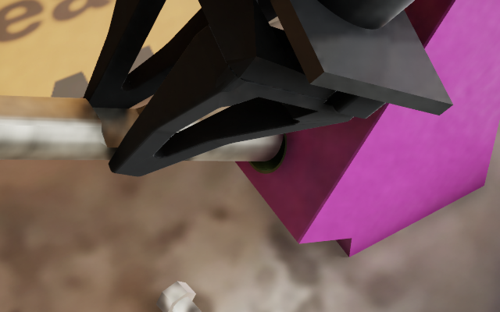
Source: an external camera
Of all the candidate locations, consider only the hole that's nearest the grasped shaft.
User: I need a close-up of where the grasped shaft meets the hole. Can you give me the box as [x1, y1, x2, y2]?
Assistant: [210, 80, 340, 210]
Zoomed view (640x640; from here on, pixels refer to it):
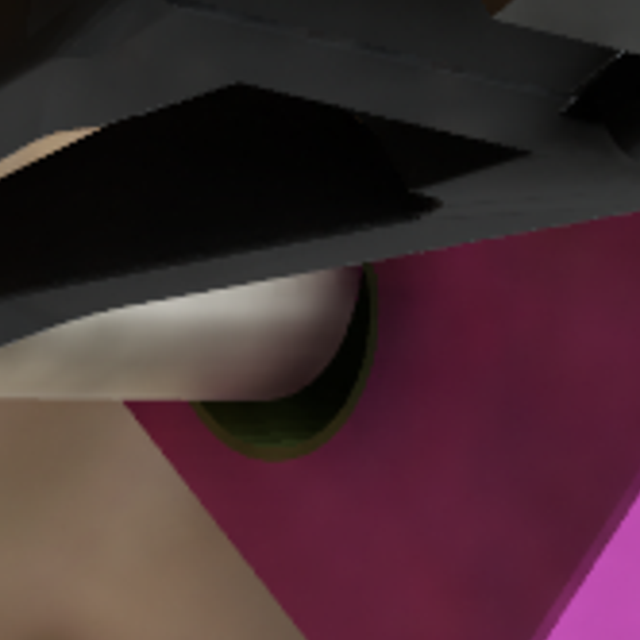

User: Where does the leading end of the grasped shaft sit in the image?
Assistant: (281,261)

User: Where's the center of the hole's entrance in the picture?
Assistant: (269,306)

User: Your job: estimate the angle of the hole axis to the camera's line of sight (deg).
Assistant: 46

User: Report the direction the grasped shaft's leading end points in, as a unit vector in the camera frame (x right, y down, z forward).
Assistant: [0.75, 0.01, 0.66]

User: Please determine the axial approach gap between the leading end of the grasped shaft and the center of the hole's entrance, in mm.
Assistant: 1.5

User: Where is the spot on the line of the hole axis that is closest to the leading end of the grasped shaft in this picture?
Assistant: (255,307)

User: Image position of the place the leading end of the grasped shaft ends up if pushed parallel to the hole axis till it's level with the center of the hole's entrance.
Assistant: (296,260)

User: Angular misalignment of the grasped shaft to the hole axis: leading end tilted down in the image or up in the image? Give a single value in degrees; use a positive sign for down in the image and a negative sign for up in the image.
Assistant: 3

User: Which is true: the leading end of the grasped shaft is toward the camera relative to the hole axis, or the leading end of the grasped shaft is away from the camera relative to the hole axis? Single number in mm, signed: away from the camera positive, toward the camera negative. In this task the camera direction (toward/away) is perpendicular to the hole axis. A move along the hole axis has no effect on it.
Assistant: -3.0

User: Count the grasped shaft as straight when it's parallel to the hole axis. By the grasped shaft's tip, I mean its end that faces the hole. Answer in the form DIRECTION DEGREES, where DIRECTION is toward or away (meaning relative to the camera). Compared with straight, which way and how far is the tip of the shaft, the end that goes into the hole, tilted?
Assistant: toward 2

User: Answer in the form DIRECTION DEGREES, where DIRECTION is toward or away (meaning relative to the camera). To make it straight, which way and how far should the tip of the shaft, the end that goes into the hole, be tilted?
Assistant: away 2
